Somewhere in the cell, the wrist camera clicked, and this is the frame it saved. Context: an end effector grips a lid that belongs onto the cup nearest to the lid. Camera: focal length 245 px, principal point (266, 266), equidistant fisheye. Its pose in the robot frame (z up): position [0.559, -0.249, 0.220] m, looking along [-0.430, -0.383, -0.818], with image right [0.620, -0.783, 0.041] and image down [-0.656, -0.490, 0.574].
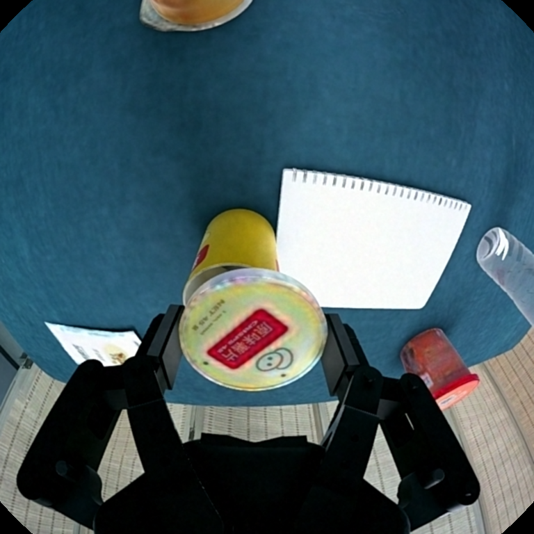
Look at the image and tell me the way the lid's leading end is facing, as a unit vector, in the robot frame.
[-0.17, -0.11, -0.98]
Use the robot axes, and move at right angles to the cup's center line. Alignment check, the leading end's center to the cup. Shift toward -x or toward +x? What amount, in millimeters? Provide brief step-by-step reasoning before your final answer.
Move to the right ≈ -11.7 mm, along [0.54, -0.84, 0.00]
Move further from the camera ≈ 16.9 mm, along [-0.84, -0.54, 0.00]
x: -11.7 × 0.54 + 16.9 × -0.84 = -20.5 mm
Answer: 20.5 mm -x
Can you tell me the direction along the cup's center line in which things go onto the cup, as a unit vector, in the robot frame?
[0.00, 0.00, -1.00]
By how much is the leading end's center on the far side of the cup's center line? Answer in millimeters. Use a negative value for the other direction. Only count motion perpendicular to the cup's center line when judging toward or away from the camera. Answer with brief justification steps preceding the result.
Leading end at (253, 333), cup at (233, 306)
Gap along the axis ≈ 35.8 mm
Pushed straight on, it lands at (253, 287)
Its miss has a component of 20.1 px nearer to the camera
Scale that way ≈ 1.18 px/mm
Offset = 20.1 / 1.18 = 17.0 mm
Answer: -17.0
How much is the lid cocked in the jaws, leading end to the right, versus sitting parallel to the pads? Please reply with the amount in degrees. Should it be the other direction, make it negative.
-1
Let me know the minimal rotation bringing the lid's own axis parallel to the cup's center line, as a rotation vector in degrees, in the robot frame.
[6, -10, 0]
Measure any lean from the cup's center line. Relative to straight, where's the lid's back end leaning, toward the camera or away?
It's leaning toward the camera.
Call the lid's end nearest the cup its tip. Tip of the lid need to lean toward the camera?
Yes
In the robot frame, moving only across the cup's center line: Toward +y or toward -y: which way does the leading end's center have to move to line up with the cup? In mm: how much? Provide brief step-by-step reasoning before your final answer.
Move to the right ≈ -11.7 mm, along [0.54, -0.84, 0.00]
Move further from the camera ≈ 16.9 mm, along [-0.84, -0.54, 0.00]
y: -11.7 × -0.84 + 16.9 × -0.54 = 0.7 mm
Answer: 0.7 mm +y
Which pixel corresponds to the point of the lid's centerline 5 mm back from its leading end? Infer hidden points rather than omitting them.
(253, 339)
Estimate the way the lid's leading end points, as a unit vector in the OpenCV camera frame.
[-0.06, -0.40, 0.92]
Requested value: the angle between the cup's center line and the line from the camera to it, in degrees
44
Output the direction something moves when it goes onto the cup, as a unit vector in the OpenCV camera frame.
[-0.04, -0.57, 0.82]
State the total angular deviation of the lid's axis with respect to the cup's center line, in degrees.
12
